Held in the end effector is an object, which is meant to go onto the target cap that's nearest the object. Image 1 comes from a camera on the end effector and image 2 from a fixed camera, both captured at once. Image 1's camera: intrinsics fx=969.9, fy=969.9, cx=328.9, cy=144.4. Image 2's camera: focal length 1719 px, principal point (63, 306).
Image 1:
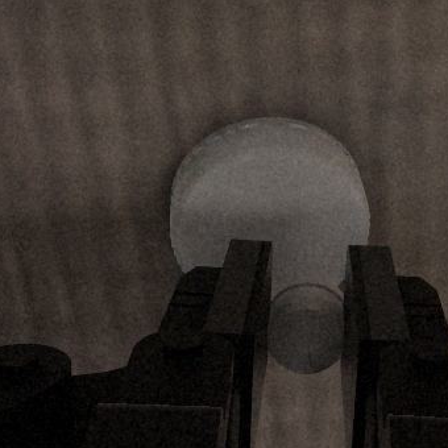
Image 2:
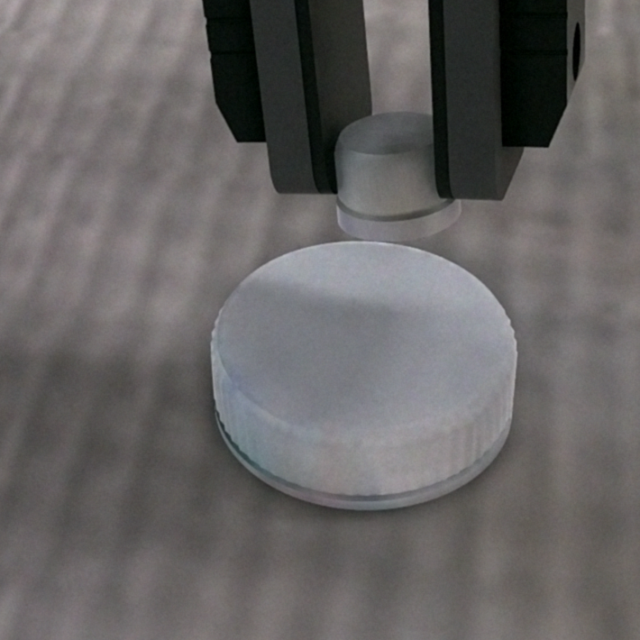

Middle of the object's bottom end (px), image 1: (307, 312)
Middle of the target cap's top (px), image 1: (272, 236)
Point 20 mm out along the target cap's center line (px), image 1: (282, 301)
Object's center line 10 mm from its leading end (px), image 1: (305, 341)
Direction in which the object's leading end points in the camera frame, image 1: [0.01, -0.30, 0.95]
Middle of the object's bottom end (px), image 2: (399, 214)
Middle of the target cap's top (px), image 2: (361, 330)
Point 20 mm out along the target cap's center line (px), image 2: (365, 205)
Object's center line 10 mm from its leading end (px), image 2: (391, 135)
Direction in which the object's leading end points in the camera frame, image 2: [0.18, 0.87, 0.47]
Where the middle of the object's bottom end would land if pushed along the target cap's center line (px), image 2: (393, 346)
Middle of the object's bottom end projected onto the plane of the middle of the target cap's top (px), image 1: (294, 244)
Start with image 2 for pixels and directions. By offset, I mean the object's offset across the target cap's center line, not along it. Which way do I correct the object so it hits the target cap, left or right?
left
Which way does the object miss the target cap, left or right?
right
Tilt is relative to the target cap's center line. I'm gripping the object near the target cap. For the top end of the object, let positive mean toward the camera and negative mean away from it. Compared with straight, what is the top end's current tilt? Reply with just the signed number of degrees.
-12
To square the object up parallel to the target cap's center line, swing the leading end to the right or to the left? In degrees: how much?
7° left
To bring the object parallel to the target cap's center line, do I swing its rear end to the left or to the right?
Right
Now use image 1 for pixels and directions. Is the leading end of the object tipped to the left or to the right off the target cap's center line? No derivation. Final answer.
Right
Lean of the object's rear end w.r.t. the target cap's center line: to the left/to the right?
Left
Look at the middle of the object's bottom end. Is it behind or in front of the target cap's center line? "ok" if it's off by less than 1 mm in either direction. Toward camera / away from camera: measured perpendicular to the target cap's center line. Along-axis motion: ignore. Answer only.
Behind
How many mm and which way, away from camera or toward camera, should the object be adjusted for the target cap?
3 mm toward the camera.
